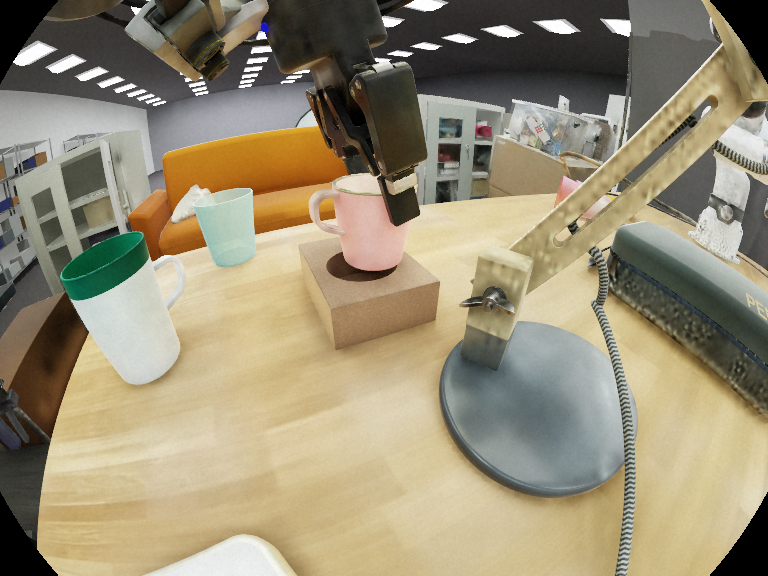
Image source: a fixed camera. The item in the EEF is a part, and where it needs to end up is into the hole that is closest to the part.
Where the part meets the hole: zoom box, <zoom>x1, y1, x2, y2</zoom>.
<zoom>310, 170, 490, 350</zoom>
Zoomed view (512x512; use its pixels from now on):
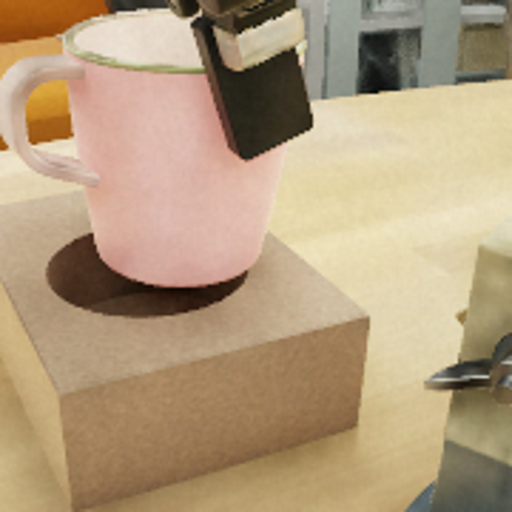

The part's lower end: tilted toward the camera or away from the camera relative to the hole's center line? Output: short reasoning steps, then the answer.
If it were straight, the part would be seen about 64° from end-on
It's seen about 62° from end-on
Its upper end leans 64 - 62 = 2° toward the camera, so its lower end points away from the camera
=> Away

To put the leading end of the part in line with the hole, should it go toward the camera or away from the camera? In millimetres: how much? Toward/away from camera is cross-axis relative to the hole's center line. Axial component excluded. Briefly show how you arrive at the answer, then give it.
Lower end at (178, 247), hole at (147, 265)
Gap along the axis ≈ 1.7 mm
Pushed straight in, it lands at (178, 253)
Its miss has a component of 11.2 px away from the camera
Scale that way ≈ 1.51 px/mm
Offset = 11.2 / 1.51 = 7.4 mm
=> Toward, 7.4 mm

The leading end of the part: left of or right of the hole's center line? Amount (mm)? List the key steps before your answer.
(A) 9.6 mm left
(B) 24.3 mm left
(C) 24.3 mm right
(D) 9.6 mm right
Lower end at (178, 247), hole at (147, 265)
Gap along the axis ≈ 1.7 mm
Pushed straight in, it lands at (178, 253)
Its miss has a component of 31.9 px right
Scale that way ≈ 3.32 px/mm
Offset = 31.9 / 3.32 = 9.6 mm
=> D
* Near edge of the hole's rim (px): (147, 317)
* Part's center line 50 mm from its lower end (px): (182, 90)
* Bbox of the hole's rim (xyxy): [45, 222, 249, 317]
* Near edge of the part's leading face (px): (181, 289)
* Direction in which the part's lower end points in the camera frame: [-0.04, 0.83, 0.56]
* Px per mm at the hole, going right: 3.4
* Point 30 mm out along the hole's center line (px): (143, 170)
